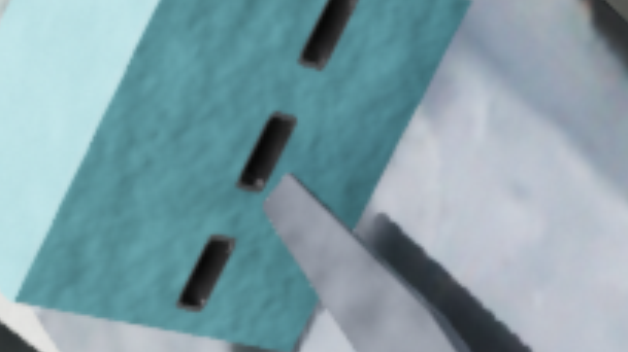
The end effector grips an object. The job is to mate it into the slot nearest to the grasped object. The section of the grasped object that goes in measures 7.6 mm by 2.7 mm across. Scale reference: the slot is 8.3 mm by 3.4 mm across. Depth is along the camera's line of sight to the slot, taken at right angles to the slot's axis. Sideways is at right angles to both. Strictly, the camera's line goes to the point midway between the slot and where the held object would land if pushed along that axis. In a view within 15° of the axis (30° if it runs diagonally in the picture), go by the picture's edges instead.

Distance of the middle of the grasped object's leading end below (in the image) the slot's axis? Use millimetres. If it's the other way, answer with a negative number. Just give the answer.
2.1
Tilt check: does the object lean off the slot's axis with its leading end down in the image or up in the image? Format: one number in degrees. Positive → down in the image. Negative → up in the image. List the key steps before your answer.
Leading end at (276, 189)
20 mm back along its center line: (363, 293)
If it were straight, that would be at (371, 283)
The difference has a component of 12.3 px down in the image
At about 9.87 px/mm, that's 12.3 / 9.87 = 1.2 mm
Its tail end leans asin(1.2 / 20) = 3° that way, so its leading end points up in the image
So: -3
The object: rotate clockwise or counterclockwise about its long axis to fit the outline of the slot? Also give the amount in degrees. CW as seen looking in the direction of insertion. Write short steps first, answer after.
Across its leading end, its midline runs from (261, 208) to (291, 171)
Matched to the slot, that would run from (265, 209) to (287, 169)
So it's rolled about 13° clockwise
So: Counterclockwise, 13°
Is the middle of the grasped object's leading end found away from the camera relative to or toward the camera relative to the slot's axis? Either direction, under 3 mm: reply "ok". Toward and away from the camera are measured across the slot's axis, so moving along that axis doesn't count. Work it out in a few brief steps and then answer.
Leading end at (276, 189), slot at (266, 152)
Gap along the axis ≈ 2.9 mm
Pushed straight in, it lands at (263, 177)
Its miss has a component of 14.7 px away from the camera
Scale that way ≈ 6.86 px/mm
Offset = 14.7 / 6.86 = 2.1 mm
So: ok
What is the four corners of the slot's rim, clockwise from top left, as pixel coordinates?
(271, 116), (295, 122), (262, 188), (237, 182)
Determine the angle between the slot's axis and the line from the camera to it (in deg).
42°
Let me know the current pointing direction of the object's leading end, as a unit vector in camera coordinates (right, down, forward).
[-0.48, -0.51, 0.71]
